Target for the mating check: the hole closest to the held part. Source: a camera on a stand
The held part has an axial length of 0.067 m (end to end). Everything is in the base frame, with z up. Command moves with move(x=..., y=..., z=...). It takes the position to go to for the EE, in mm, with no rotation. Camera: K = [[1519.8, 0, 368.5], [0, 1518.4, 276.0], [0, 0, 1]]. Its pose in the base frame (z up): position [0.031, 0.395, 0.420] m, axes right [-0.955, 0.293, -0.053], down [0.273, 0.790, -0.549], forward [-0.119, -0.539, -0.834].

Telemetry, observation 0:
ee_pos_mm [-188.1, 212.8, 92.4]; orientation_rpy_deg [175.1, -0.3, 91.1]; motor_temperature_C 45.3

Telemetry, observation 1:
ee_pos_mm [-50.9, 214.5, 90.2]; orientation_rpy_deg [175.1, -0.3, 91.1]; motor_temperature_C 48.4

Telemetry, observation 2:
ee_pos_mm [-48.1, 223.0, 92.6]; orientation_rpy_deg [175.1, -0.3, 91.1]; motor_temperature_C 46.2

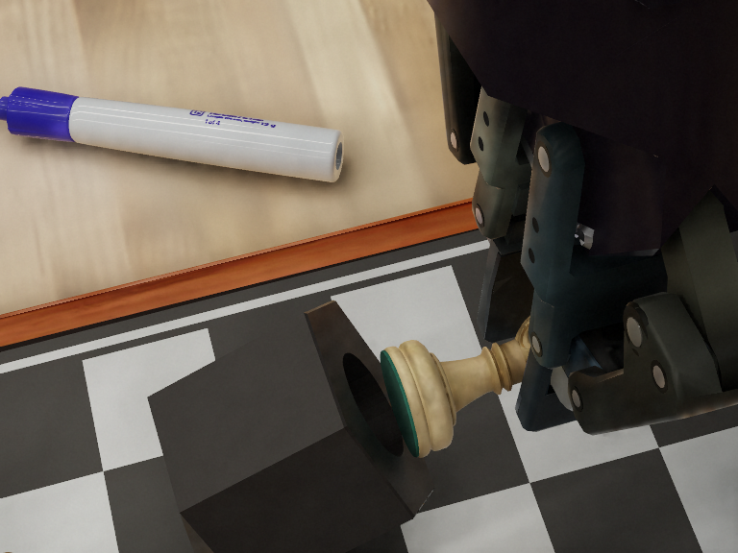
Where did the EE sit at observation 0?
[-188.1, 212.8, 92.4]

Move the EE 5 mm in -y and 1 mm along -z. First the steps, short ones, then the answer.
Now at [-48.1, 223.0, 92.6]
Move by [0.0, -5.0, -1.0]
x: -48.1 + 0.0 = -48.1
y: 223.0 - 5.0 = 218.0
z: 92.6 - 1.0 = 91.6
Answer: move(x=-48.1, y=218.0, z=91.6)
